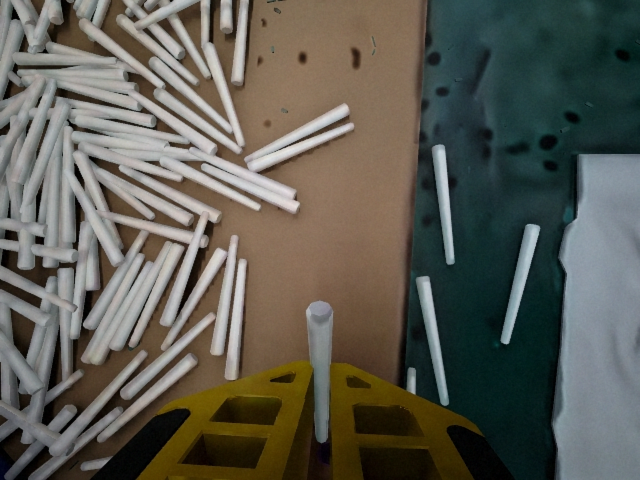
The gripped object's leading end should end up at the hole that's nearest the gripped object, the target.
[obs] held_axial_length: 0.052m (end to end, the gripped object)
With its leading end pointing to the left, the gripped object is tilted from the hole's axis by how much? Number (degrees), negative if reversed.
0

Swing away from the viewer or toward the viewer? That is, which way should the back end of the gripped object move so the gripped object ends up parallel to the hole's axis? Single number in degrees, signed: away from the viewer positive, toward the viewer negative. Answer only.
5

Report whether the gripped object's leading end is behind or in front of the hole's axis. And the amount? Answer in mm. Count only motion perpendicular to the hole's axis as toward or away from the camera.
behind, 4 mm

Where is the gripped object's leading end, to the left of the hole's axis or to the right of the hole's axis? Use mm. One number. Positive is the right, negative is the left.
-2

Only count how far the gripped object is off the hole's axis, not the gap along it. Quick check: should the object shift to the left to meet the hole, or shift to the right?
It should shift to the right.
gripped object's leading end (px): [321, 438]
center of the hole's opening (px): [329, 453]
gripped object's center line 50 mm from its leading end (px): [319, 313]
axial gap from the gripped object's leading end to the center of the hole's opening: 1 mm
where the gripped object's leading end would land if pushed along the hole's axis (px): [321, 440]
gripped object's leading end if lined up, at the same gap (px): [329, 451]
